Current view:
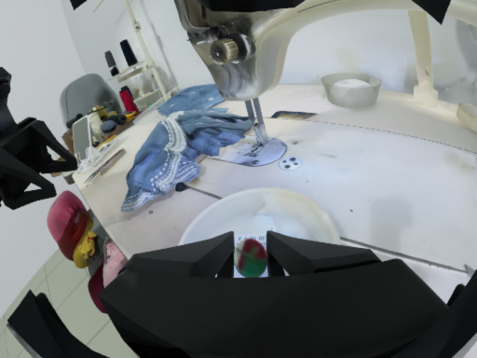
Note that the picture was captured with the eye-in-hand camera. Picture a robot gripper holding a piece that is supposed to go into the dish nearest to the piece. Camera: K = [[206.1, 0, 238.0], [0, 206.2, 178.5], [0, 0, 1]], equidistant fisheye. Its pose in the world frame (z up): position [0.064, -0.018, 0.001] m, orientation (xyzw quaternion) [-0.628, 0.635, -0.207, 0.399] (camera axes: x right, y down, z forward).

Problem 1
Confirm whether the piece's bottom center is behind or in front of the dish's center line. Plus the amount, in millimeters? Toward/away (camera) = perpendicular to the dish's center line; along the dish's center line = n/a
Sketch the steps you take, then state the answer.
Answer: Bottom at [250, 260], dish at [252, 245]
Gap along the axis ≈ 3.2 mm
Pushed straight in, it lands at [251, 263]
Its miss has a component of 15.7 px toward the viewer
Scale that way ≈ 1.35 px/mm
Offset = 15.7 / 1.35 = 11.6 mm
Answer: In front, 11.6 mm

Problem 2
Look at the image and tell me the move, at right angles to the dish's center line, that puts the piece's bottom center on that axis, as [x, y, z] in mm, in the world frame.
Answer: [12.5, 0.3, 0.0]

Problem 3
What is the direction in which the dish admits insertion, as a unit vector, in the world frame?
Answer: [0.00, 0.00, -1.00]

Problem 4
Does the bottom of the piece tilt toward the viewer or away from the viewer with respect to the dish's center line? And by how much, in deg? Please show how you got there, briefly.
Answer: Bottom at [250, 260]
10 mm back along its center line: [250, 253]
If it were straight, that would be at [246, 252]
The difference has a component of 2.8 px toward the viewer
At about 1.51 px/mm, that's 2.8 / 1.51 = 1.9 mm
Its top leans asin(1.9 / 10) = 11° that way, so its bottom points away from the viewer
Answer: Away, 11°

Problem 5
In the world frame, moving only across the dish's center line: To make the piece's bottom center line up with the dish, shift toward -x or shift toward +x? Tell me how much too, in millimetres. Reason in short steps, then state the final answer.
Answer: Move to the right ≈ 4.5 mm, along [0.38, -0.92, 0.00]
Move away from the viewer ≈ 11.6 mm, along [0.92, 0.38, 0.00]
x: 4.5 × 0.38 + 11.6 × 0.92 = 12.4 mm
Answer: +x, 12.4 mm

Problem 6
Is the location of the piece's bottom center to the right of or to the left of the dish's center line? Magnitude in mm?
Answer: Left, 4.5 mm

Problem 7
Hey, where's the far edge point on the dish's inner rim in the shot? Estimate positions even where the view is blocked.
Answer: [232, 196]

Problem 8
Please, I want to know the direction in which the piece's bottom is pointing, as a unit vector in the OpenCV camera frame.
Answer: [0.05, 0.70, 0.72]
